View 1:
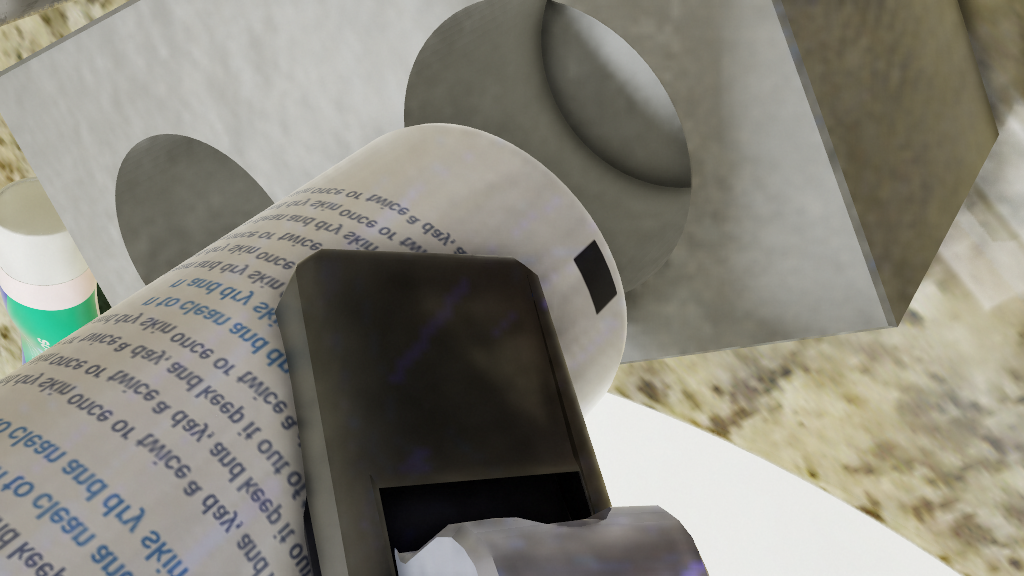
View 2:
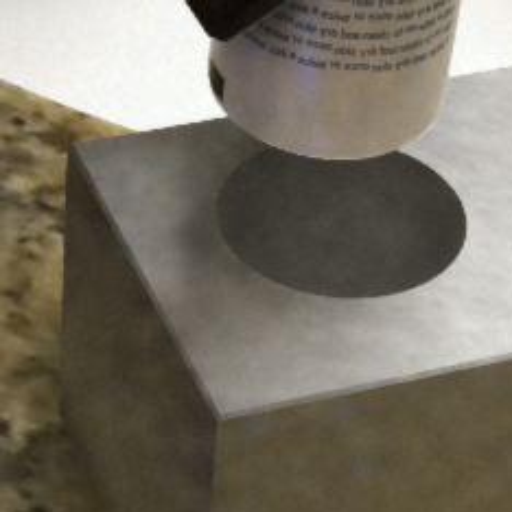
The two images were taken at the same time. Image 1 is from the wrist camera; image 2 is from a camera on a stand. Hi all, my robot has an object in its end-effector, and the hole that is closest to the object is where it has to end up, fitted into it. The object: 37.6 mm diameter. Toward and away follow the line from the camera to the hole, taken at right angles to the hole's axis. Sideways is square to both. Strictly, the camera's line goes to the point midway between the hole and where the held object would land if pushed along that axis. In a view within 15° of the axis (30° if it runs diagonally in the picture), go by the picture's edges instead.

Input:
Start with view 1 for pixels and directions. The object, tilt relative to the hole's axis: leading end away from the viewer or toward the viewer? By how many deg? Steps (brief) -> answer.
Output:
Leading end at (489,269)
30 mm back along its center line: (313,420)
If it were straight, that would be at (322,415)
The difference has a component of 10.7 px away from the viewer
At about 6.39 px/mm, that's 10.7 / 6.39 = 1.7 mm
Its tail end leans asin(1.7 / 30) = 3° that way, so its leading end points toward the viewer
So: 3 degrees toward
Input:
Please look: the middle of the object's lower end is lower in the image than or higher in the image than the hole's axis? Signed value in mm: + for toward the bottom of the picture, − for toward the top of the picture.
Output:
6.4
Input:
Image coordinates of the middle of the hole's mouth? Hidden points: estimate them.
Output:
(538,157)
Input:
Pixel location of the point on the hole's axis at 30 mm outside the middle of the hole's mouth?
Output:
(400,266)
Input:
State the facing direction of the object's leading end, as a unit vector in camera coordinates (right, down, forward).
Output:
[0.54, -0.48, 0.69]
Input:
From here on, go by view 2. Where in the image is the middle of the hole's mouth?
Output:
(341,216)
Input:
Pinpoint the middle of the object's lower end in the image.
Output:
(323,98)
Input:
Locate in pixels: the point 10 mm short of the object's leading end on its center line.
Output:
(331,46)
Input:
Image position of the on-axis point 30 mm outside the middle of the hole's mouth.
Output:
(357,66)
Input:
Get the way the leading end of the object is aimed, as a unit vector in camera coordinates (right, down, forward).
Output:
[-0.16, 0.75, 0.64]
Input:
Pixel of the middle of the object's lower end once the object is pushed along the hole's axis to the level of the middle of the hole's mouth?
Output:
(314,196)
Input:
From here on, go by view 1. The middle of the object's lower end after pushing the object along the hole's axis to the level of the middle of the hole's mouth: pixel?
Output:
(572,196)
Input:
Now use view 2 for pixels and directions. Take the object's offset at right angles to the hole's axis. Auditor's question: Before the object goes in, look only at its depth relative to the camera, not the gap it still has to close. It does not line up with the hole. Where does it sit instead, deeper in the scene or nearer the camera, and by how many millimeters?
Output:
Deeper in the scene, 4.3 mm
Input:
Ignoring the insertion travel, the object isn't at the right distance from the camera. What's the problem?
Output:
It's too far from the camera.
